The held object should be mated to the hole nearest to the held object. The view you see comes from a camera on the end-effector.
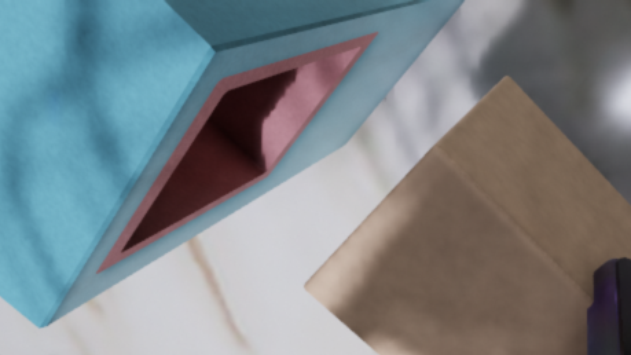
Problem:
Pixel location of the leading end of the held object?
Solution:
(411, 173)

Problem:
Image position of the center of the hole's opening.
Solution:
(250, 141)

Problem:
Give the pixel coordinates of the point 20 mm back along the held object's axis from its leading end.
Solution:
(481, 241)

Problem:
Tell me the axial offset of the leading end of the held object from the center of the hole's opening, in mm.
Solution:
27.5

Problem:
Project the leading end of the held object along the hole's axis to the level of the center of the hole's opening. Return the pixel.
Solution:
(308, 70)

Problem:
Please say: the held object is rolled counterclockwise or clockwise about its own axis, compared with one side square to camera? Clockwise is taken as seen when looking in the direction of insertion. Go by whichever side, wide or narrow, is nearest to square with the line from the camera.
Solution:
counterclockwise

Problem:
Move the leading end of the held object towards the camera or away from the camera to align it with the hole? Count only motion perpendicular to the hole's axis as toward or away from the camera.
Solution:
away

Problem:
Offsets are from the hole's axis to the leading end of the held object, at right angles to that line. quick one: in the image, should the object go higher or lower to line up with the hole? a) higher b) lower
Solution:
b

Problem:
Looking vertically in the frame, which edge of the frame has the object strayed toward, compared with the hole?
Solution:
The top edge

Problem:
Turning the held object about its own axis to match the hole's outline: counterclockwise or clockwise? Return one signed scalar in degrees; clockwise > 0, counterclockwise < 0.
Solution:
2

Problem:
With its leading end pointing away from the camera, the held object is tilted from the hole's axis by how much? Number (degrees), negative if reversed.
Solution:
-2

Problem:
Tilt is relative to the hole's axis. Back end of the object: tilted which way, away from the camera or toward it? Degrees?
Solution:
Away from the camera, 2°
